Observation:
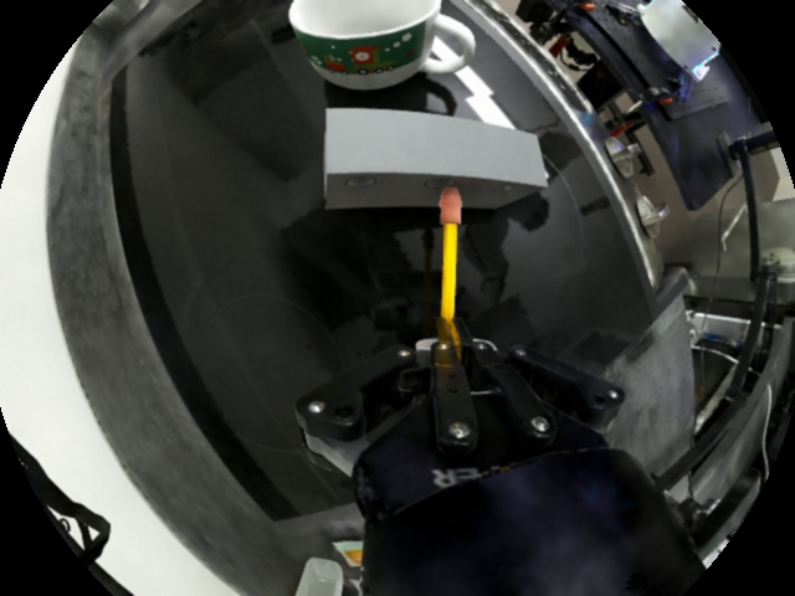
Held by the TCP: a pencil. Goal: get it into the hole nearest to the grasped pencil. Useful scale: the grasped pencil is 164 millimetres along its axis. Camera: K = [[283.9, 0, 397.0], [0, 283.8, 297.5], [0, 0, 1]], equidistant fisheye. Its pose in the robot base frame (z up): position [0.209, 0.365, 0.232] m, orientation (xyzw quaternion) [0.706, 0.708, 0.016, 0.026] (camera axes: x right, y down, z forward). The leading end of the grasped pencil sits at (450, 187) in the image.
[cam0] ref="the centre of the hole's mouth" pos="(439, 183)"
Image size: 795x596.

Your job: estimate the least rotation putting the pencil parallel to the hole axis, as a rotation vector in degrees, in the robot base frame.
[0, -4, 6]

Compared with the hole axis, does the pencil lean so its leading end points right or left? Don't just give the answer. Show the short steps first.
Leading end at (450, 187)
50 mm back along its center line: (449, 270)
If it were straight, that would be at (459, 270)
The difference has a component of 10.0 px left
At about 1.7 px/mm, that's 10.0 / 1.7 = 5.9 mm
Its tail end leans asin(5.9 / 50) = 7° that way, so its leading end points right
So: right

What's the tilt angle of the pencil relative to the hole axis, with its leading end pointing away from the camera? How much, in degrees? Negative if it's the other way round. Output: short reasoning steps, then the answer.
If it were straight, the pencil would be seen about 72° from end-on
It's seen about 75° from end-on
Its tail end leans 75 - 72 = 3° away from the camera, so its leading end points towards the camera
So: -3

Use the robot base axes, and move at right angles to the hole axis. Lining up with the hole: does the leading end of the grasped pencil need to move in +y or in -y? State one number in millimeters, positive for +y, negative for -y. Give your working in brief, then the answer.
Move right ≈ -6.2 mm, along [-0.08, 0.98, 0.19]
Move away from the camera ≈ -2.8 mm, along [-0.02, 0.19, -0.98]
y: -6.2 × 0.98 + -2.8 × 0.19 = -6.6 mm
So: -6.6

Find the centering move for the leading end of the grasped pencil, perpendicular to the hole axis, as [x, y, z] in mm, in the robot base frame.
[0.6, -6.6, 1.5]

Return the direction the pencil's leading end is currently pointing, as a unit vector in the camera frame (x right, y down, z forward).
[0.02, -0.99, -0.12]

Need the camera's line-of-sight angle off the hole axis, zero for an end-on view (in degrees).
71°

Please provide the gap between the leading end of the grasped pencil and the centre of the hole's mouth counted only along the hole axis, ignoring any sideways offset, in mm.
2.5 mm

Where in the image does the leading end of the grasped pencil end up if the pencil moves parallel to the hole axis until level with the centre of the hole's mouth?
(450, 184)
